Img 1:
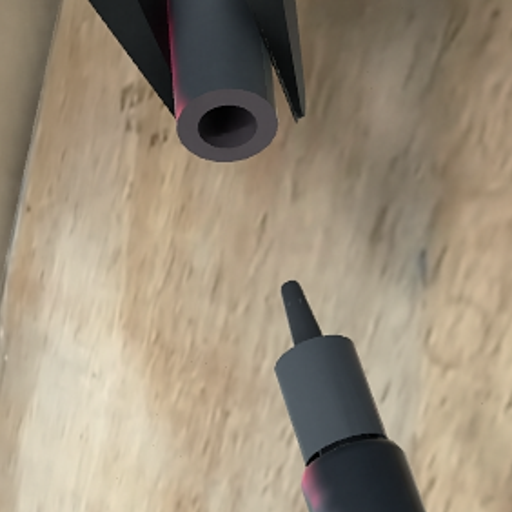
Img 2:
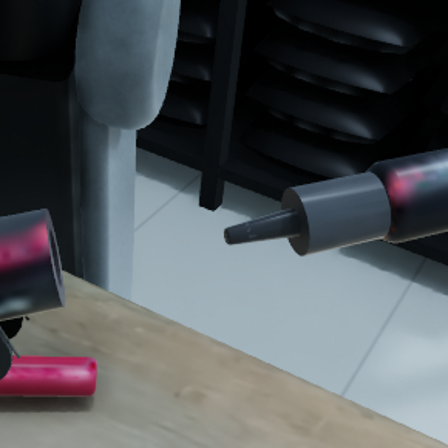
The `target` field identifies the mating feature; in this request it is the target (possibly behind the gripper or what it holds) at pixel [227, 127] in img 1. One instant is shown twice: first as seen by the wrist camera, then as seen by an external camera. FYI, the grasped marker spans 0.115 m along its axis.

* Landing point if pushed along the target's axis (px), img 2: (61, 269)
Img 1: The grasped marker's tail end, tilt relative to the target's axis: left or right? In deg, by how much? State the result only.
Right, 11 degrees
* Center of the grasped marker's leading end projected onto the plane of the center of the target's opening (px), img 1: (272, 130)
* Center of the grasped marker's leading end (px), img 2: (225, 236)
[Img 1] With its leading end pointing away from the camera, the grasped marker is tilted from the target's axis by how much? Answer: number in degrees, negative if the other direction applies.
1
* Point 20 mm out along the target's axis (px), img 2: (184, 232)
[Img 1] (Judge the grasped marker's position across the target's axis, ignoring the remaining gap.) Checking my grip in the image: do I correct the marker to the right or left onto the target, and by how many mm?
Left, 7 mm
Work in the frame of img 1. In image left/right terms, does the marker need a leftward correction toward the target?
Yes
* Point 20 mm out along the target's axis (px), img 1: (238, 241)
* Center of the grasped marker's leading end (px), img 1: (289, 285)
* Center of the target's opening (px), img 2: (55, 257)
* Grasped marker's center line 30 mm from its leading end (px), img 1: (353, 471)
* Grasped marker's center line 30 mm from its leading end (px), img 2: (387, 202)
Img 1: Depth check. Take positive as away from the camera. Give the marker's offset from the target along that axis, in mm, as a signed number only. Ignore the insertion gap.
+2
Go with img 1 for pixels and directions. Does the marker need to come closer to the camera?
Yes.
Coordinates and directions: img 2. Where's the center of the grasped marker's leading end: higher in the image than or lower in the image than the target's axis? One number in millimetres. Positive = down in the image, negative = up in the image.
2
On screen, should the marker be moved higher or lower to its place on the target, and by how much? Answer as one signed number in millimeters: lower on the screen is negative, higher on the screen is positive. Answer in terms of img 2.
+2 mm
